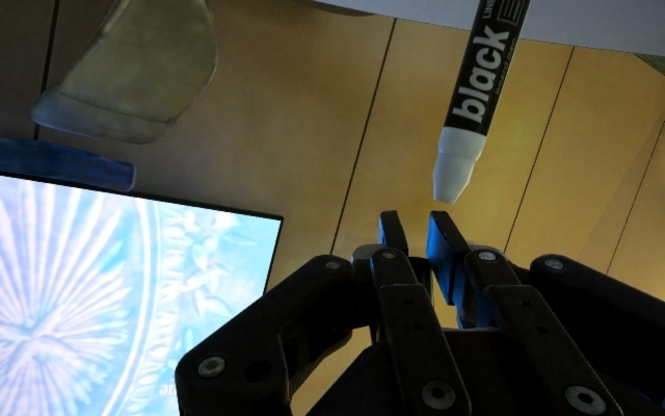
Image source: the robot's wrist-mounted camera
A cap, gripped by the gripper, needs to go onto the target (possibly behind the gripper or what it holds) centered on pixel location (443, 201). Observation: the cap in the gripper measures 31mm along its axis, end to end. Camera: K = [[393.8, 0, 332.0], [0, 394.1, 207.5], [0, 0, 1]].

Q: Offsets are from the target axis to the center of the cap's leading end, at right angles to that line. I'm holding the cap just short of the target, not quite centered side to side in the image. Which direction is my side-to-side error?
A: Leftward.

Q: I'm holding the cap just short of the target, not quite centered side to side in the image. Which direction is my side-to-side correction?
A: Rightward.

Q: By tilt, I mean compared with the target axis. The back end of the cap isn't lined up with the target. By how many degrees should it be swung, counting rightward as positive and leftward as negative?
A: -14°

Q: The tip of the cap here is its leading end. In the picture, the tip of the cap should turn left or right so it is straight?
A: right
